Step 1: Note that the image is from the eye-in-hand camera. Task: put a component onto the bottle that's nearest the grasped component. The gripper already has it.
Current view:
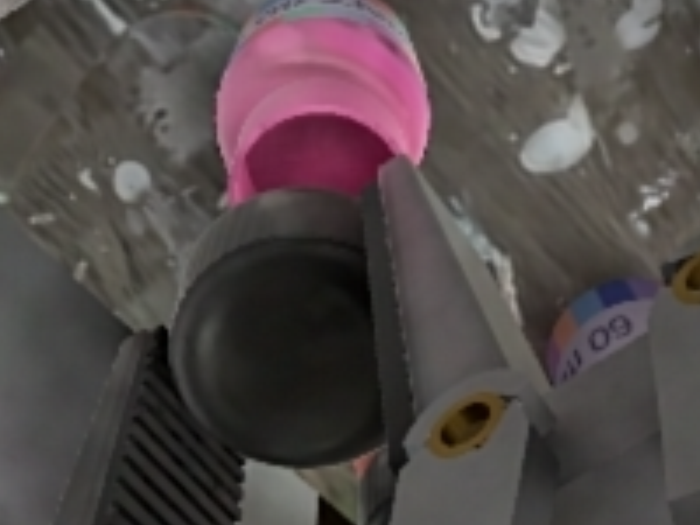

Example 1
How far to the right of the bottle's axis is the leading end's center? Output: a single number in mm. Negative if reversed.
-1.6
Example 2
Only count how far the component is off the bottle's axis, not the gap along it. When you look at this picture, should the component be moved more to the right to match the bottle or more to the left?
right
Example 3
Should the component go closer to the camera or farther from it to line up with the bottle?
Closer
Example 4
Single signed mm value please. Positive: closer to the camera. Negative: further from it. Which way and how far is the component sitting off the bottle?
-10.9
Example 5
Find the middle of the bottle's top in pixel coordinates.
x=320, y=193
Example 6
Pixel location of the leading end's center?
x=304, y=302
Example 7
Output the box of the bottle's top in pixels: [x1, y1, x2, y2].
[227, 103, 413, 277]
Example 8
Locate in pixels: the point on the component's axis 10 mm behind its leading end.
x=304, y=336
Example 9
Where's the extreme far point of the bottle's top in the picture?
x=316, y=278
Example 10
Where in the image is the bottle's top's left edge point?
x=226, y=190
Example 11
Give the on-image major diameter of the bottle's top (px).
186
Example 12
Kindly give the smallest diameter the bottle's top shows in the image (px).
171
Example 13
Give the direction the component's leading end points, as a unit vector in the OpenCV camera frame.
[-0.04, -0.46, 0.89]
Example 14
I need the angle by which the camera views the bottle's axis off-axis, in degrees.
20.5
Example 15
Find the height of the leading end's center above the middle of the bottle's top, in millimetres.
15.1
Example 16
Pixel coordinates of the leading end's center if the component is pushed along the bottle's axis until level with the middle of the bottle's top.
x=307, y=258
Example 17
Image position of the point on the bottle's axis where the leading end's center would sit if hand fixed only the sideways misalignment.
x=319, y=232
